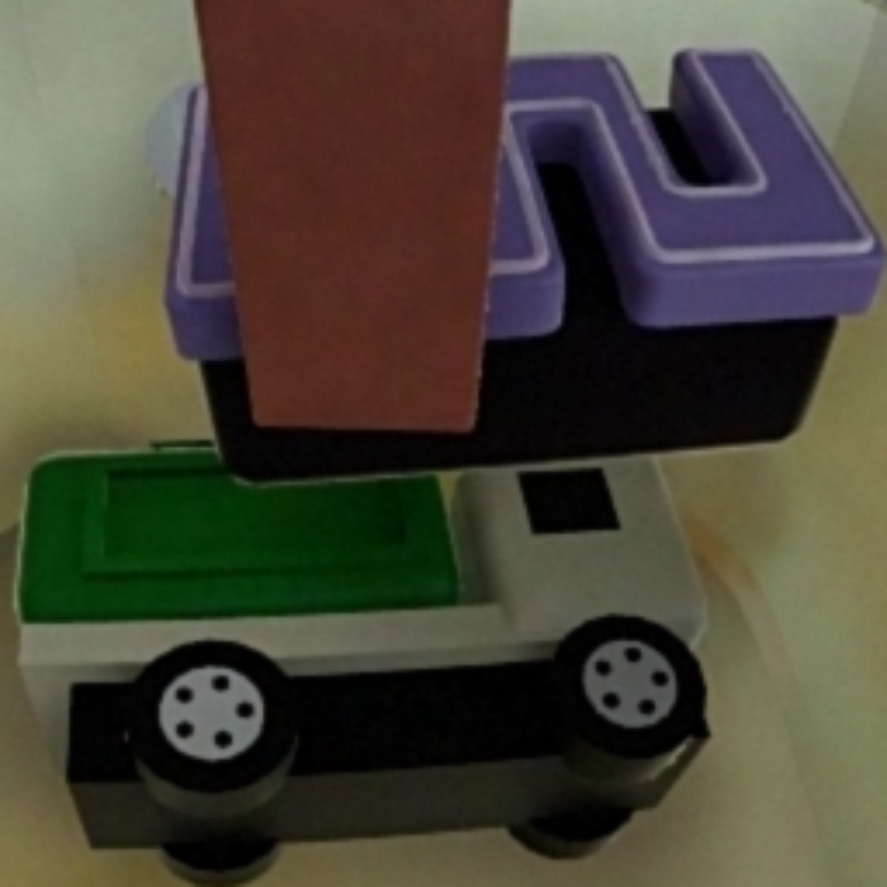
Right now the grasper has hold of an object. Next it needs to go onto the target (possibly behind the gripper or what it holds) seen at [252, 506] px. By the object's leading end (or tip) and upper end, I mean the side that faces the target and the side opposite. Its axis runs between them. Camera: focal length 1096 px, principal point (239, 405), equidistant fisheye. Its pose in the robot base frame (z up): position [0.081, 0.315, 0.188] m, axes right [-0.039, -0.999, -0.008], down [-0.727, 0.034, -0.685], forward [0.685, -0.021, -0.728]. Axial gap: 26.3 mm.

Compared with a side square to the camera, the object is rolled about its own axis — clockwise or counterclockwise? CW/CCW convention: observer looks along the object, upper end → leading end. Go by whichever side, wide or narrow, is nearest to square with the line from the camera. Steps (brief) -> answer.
Across its leading end, its midline runs from (234, 376) to (752, 338)
Square to the camera, that would run from (239, 344) to (762, 370)
So it's rolled about 10° counterclockwise
Final answer: counterclockwise

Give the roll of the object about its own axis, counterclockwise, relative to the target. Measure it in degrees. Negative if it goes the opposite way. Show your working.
Across its leading end, its midline runs from (234, 376) to (752, 338)
Matched to the target, that would run from (234, 389) to (747, 326)
So it's rolled about 4° clockwise
Final answer: -4

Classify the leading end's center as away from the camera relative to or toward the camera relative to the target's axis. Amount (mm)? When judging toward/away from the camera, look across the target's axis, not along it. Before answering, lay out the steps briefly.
Leading end at (501, 356), target at (252, 506)
Gap along the axis ≈ 26.3 mm
Pushed straight on, it lands at (468, 496)
Its miss has a component of 36.2 px away from the camera
Scale that way ≈ 5.88 px/mm
Offset = 36.2 / 5.88 = 6.2 mm
Final answer: 6.2 mm away

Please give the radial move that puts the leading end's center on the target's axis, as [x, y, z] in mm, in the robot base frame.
[-0.1, 29.1, 0.0]

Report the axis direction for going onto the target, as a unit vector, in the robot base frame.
[0.00, 0.00, -1.00]

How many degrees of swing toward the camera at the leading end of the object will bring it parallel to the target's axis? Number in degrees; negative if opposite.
+1

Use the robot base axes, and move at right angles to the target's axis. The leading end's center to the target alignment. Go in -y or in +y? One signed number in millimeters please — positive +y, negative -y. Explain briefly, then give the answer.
Move right ≈ -28.5 mm, along [-0.21, -0.98, 0.00]
Move away from the camera ≈ -6.2 mm, along [0.98, -0.21, 0.00]
y: -28.5 × -0.98 + -6.2 × -0.21 = 29.2 mm
Final answer: +29.2

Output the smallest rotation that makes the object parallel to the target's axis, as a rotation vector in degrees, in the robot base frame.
[7, 0, 0]

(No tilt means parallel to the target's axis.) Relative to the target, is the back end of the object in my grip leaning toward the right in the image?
No

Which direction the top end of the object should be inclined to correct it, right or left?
It should be inclined to the right.

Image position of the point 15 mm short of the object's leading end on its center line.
(504, 258)

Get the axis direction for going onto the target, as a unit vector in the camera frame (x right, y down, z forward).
[0.01, 0.69, 0.73]

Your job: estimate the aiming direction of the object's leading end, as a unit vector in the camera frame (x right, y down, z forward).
[0.14, 0.68, 0.72]

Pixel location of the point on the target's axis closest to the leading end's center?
(252, 364)
